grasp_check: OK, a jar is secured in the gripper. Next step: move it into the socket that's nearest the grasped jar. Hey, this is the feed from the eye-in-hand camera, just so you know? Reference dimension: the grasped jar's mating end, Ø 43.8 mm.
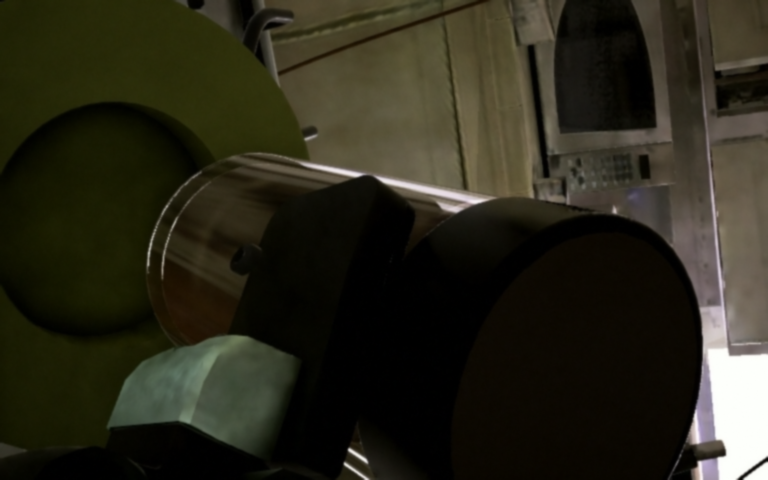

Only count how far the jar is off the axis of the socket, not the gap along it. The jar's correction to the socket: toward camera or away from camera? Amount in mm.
Toward camera, 22.4 mm.

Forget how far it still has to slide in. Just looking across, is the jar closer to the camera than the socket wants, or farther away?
farther away

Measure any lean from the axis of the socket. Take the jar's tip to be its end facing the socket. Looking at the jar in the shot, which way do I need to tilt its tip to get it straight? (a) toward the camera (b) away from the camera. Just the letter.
a

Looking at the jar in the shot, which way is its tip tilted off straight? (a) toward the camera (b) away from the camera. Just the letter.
b

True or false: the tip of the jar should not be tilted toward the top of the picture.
True

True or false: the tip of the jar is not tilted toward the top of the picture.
False
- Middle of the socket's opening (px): [119, 226]
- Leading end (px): [248, 261]
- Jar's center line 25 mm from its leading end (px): [310, 286]
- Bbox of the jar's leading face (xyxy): [144, 154, 340, 366]
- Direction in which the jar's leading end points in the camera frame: [-0.56, -0.16, 0.81]
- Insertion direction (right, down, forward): [-0.60, -0.13, 0.79]
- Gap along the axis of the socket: 13.0 mm
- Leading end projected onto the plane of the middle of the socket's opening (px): [219, 252]
